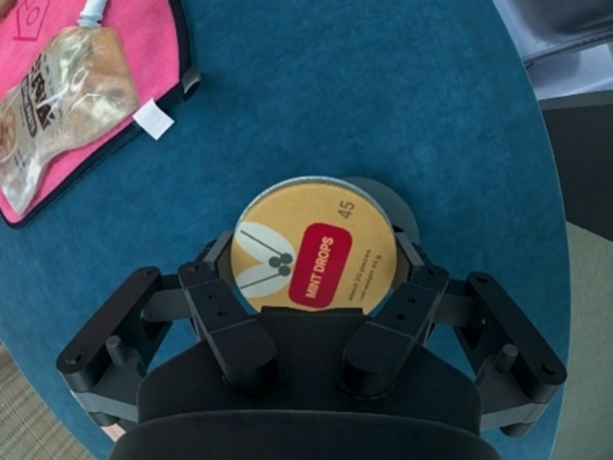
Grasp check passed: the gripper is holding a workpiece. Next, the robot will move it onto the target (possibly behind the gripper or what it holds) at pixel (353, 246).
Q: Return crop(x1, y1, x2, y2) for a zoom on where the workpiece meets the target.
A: crop(170, 80, 540, 450)
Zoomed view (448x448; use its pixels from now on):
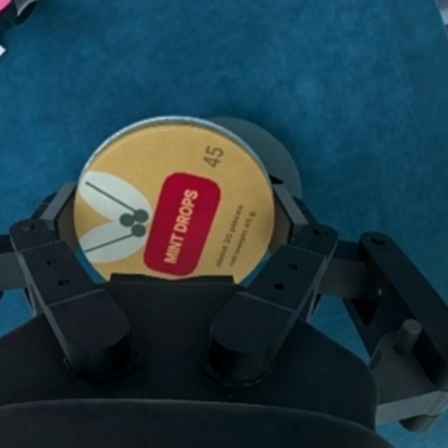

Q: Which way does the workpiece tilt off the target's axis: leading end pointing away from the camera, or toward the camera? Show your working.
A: If it were straight, the workpiece would be seen about 21° from end-on
It's seen about 27° from end-on
Its rear end leans 27 - 21 = 6° away from the camera, so its leading end points toward the camera
=> toward

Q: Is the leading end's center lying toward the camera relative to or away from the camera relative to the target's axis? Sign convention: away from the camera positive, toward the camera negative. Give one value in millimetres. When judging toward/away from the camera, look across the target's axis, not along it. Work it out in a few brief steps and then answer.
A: Leading end at [174, 215], target at [222, 201]
Gap along the axis ≈ 25.0 mm
Pushed straight on, it lands at [178, 195]
Its miss has a component of 4.0 px toward the camera
Scale that way ≈ 2.12 px/mm
Offset = 4.0 / 2.12 = 1.9 mm
=> -1.9

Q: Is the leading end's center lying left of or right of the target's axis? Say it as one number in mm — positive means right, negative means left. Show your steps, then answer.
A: Leading end at [174, 215], target at [222, 201]
Gap along the axis ≈ 25.0 mm
Pushed straight on, it lands at [178, 195]
Its miss has a component of 43.8 px left
Scale that way ≈ 2.22 px/mm
Offset = 43.8 / 2.22 = 19.7 mm
=> -19.7

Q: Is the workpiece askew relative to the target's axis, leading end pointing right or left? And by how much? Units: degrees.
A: left, 4°

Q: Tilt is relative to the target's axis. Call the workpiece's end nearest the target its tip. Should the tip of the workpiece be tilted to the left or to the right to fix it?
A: The tip should be tilted to the right.
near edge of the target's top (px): [226, 118]
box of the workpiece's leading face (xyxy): [75, 115, 273, 294]
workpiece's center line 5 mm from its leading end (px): [173, 221]
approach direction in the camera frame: [0.11, -0.27, 0.96]
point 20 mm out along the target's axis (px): [224, 217]
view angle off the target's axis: 19°
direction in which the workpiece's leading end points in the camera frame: [0.03, -0.36, 0.93]
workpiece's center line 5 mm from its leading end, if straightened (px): [173, 220]
